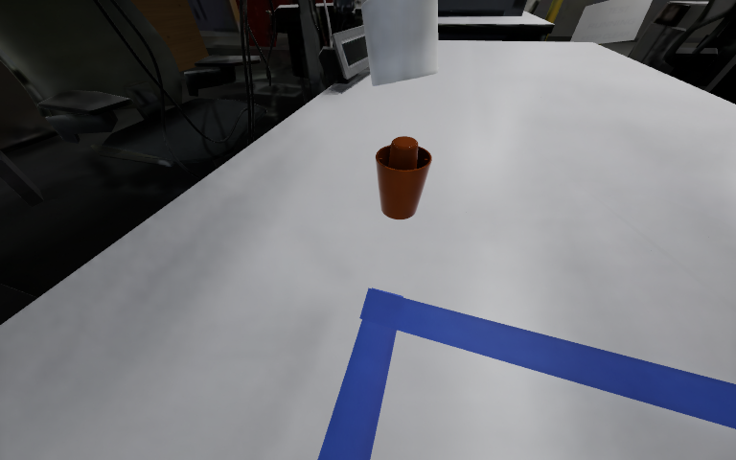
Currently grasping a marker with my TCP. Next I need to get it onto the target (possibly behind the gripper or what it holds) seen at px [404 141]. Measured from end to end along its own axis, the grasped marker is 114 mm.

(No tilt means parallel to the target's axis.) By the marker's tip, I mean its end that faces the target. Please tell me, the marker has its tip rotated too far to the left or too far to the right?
Too far to the right.
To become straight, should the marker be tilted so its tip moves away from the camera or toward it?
It should be tilted so its tip moves away from the camera.
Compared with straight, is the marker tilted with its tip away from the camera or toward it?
It's tilted with its tip toward the camera.
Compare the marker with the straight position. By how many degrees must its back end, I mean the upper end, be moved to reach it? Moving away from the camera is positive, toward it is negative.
-11°
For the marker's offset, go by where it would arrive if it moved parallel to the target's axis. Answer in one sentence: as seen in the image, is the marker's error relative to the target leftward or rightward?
Its error is leftward.
